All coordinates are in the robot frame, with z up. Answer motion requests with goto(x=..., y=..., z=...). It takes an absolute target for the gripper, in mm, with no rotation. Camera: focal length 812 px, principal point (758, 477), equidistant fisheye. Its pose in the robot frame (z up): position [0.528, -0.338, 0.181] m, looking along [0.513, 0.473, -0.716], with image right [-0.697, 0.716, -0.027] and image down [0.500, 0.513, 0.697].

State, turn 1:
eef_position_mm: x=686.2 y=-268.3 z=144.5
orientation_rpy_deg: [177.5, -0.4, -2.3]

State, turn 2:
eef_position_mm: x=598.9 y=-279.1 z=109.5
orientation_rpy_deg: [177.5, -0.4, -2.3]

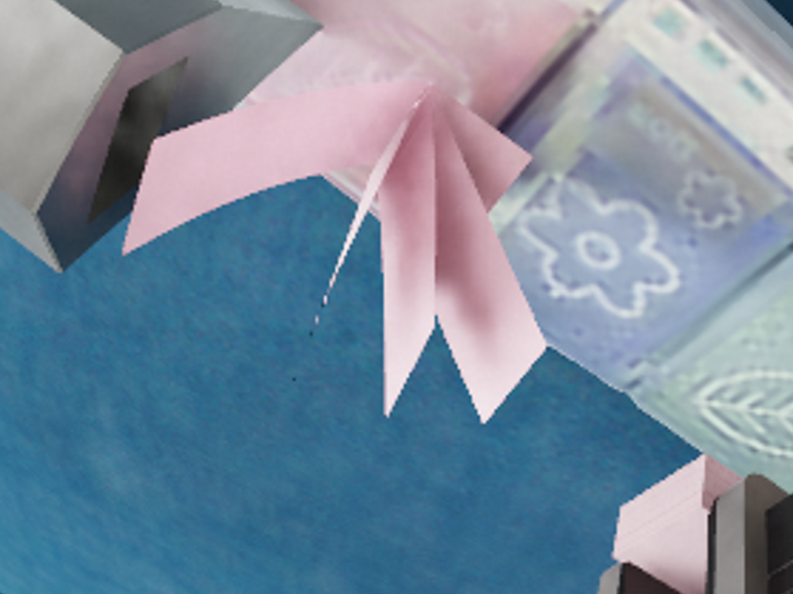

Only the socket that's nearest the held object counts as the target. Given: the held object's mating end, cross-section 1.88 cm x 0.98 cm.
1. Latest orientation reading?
[177.5, -0.4, -2.3]
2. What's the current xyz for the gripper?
x=598.9 y=-279.1 z=109.5
